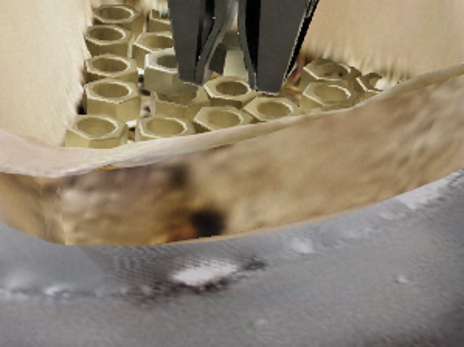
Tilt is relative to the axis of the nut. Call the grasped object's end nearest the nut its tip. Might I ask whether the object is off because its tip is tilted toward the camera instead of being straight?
Yes

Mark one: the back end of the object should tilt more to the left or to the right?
left

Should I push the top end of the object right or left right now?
Left

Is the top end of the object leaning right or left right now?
Right
